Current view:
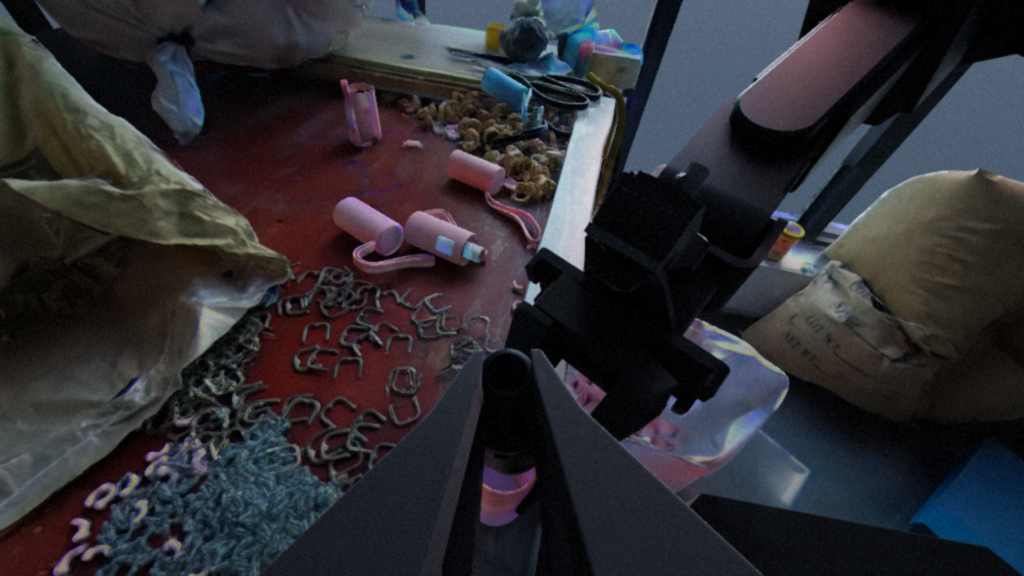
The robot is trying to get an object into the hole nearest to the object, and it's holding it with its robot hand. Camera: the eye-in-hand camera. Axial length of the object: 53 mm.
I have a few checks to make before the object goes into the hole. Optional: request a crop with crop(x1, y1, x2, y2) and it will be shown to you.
crop(380, 320, 630, 570)
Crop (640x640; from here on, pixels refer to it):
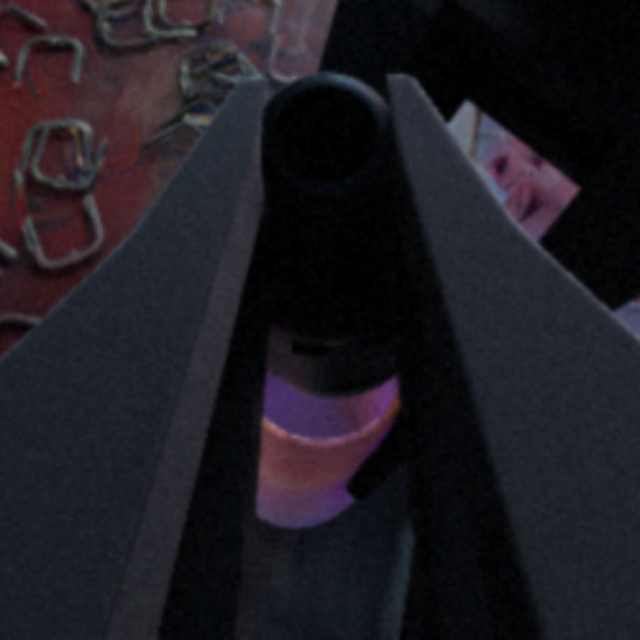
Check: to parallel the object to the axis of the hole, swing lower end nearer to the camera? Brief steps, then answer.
If it were straight, the object would be seen about 22° from end-on
It's seen about 17° from end-on
Its top leans 22 - 17 = 5° nearer to the camera, so its lower end points further from the camera
Answer: Yes
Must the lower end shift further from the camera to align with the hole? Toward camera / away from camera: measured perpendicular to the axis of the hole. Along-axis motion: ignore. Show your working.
Lower end at (334, 295), hole at (320, 347)
Gap along the axis ≈ 28.2 mm
Pushed straight in, it lands at (317, 361)
Its miss has a component of 14.8 px nearer to the camera
Scale that way ≈ 6.26 px/mm
Offset = 14.8 / 6.26 = 2.4 mm
Answer: Yes
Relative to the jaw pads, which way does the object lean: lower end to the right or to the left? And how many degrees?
0 degrees
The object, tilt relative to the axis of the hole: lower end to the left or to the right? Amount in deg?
5 degrees right
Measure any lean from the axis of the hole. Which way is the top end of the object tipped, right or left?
It's tipped left.
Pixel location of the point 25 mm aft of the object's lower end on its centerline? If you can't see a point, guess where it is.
(330, 232)
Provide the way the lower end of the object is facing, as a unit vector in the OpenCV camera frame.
[0.01, 0.61, 0.79]
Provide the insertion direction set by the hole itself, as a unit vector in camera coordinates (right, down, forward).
[-0.10, 0.67, 0.74]
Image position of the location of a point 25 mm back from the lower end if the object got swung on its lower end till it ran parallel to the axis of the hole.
(353, 217)
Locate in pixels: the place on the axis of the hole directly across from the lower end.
(337, 279)
